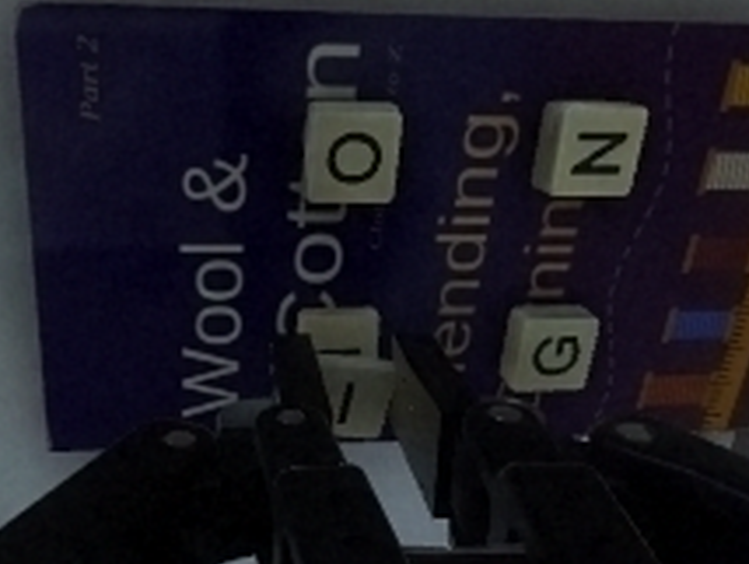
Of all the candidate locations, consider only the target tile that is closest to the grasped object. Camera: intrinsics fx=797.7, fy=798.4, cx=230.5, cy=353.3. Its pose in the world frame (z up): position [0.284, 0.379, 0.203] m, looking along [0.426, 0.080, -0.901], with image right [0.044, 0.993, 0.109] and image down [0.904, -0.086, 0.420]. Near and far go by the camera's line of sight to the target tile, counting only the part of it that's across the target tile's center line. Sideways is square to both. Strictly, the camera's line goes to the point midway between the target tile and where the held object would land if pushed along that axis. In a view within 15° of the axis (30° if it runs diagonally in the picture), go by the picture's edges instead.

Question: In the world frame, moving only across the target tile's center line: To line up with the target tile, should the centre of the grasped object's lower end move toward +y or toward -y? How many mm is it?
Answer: 2.9 mm +y
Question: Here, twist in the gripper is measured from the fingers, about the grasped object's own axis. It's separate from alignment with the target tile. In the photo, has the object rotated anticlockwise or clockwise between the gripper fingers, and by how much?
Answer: It has rotated 7° clockwise between the fingers.
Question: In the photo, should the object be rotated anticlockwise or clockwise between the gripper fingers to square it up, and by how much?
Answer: It should be rotated 7° anticlockwise between the fingers.
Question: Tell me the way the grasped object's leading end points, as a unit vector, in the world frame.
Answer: [-0.15, 0.09, -0.98]
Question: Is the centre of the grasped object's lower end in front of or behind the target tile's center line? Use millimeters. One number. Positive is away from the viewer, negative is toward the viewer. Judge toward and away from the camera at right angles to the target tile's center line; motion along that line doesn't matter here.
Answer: 0.4
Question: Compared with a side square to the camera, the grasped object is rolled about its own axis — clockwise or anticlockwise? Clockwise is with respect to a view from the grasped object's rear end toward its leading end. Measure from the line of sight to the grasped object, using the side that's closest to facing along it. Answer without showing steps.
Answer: Clockwise
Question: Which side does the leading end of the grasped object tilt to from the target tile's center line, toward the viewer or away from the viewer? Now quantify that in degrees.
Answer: 5° toward
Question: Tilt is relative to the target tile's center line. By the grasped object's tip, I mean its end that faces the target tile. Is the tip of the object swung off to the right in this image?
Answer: Yes.
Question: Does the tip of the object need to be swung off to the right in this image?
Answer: No.
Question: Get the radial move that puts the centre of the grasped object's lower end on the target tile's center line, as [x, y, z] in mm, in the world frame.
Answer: [-1.9, 2.9, 0.0]
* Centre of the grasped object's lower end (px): x=343, y=391
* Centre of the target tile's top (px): x=339, y=351
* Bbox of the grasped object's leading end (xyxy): [292, 351, 396, 429]
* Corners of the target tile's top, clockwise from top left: x=300, y=315, x=382, y=312, x=375, y=386, x=297, y=389
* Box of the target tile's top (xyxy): [297, 312, 382, 389]
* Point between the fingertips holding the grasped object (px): x=347, y=377
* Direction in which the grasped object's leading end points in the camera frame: [-0.02, -0.55, 0.83]
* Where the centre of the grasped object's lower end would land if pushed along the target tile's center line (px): x=326, y=359
